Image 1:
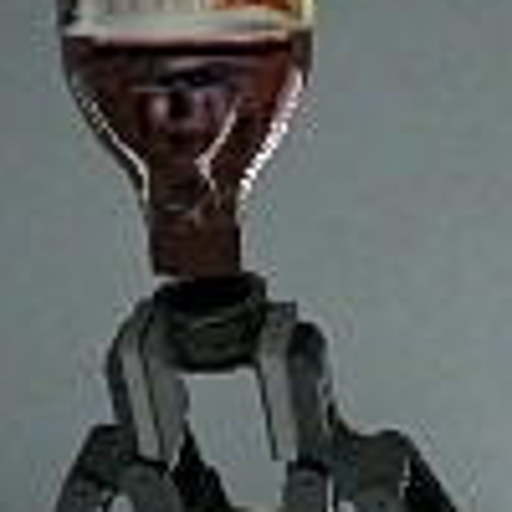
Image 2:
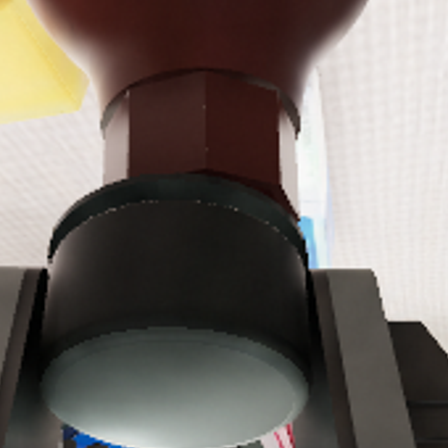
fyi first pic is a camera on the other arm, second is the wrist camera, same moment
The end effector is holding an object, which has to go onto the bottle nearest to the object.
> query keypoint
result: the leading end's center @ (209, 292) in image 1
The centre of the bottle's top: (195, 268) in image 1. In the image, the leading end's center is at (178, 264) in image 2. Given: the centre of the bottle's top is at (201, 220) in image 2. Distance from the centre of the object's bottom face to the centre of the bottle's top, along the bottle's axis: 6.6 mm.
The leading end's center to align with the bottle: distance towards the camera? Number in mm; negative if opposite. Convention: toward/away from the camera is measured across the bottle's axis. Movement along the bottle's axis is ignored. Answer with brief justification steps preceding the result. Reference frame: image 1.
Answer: Image 1: leading end at (209, 292), bottle at (195, 268)
Image 2: leading end at (178, 264), bottle at (201, 220)
Let g be the gap along the axis, d the offset away from image 1's camera, and s the offset to the right in image 1
s ≈ 3.2 mm
In image 1 it looks 6.3 mm out along the axis: 0.98 g - 0.19 d = 6.3
In image 2 it looks -2.7 mm across the axis (right is positive): 0.33 d - 0.94 s = -2.7
Solving: g = 6.6 mm, d = 0.9 mm
So: 0.9
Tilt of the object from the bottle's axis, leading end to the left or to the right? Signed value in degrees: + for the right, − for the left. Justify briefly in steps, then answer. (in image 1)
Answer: Leading end at (209, 292)
10 mm back along its center line: (214, 327)
If it were straight, that would be at (210, 331)
The difference has a component of 3.7 px to the right
At about 3.94 px/mm, that's 3.7 / 3.94 = 0.9 mm
Its rear end leans asin(0.9 / 10) = 5° that way, so its leading end points to the left
So: -5
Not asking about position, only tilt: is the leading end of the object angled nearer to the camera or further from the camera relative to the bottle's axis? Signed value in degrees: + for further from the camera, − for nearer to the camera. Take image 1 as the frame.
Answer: -12
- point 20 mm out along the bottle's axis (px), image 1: (198, 345)
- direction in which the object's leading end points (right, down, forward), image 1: [-0.07, -0.92, -0.38]
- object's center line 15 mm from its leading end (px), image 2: (175, 377)
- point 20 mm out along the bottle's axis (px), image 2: (203, 380)
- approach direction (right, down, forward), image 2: [-0.01, -0.95, 0.30]
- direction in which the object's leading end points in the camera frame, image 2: [0.01, -0.86, 0.51]
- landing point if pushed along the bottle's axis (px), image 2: (178, 212)
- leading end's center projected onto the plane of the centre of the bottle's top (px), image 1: (208, 267)
